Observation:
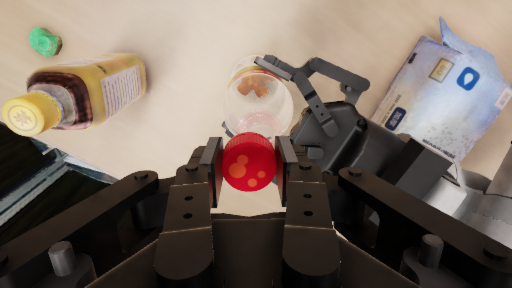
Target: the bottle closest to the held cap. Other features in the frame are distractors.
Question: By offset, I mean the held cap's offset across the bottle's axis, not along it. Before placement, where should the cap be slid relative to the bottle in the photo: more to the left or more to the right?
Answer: It should be slid more to the right.
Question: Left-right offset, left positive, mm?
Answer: 8.1 mm
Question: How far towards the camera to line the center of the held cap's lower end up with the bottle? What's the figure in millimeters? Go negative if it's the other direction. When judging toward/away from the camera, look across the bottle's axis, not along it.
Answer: -3.8
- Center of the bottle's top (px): [260, 139]
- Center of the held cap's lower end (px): [249, 156]
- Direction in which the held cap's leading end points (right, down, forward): [-0.04, -0.37, 0.93]
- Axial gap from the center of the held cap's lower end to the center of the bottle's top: 32.8 mm
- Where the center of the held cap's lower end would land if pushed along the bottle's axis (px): [248, 135]
